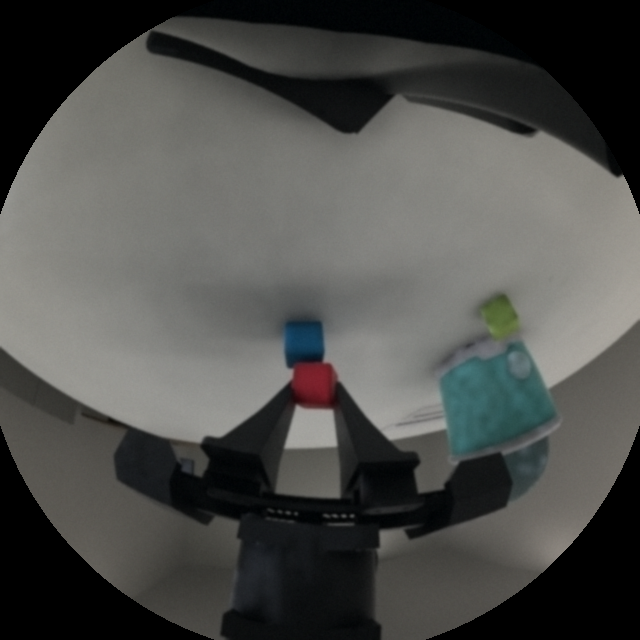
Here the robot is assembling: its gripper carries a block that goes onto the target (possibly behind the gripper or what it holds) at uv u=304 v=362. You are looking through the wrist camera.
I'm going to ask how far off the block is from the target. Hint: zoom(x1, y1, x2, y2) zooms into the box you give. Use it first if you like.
zoom(260, 310, 370, 420)
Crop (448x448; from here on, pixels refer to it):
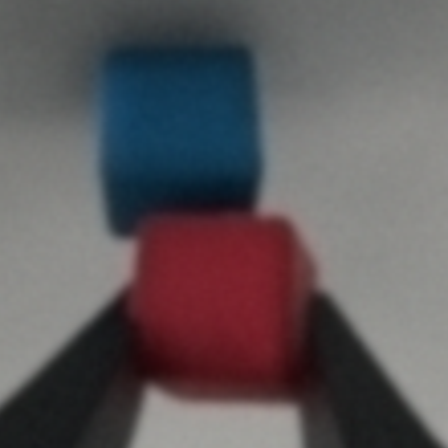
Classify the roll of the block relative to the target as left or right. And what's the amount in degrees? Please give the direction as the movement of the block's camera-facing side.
Left, 17.7°
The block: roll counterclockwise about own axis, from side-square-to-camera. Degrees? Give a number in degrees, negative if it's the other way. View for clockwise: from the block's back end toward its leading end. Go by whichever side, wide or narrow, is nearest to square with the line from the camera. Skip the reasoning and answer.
16.0
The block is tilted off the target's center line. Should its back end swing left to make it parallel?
No
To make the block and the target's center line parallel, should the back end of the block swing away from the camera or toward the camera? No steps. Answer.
Toward
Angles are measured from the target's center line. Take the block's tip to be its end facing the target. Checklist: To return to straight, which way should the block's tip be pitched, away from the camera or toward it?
The tip should be pitched 5.2° away from the camera.
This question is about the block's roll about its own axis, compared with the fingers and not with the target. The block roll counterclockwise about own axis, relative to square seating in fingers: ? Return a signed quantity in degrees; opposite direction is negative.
15.3
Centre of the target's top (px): (181, 213)
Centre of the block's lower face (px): (233, 238)
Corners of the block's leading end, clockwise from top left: (137, 211), (290, 209), (320, 260), (186, 261)
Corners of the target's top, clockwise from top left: (100, 180), (263, 177), (252, 240), (110, 244)
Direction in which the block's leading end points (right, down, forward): [0.07, -0.86, 0.50]
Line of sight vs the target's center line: 65.0°
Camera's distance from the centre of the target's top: 15.8 cm
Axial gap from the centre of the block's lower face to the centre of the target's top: 4.8 mm
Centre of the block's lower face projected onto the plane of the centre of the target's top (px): (231, 211)
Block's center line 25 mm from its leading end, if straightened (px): (242, 384)
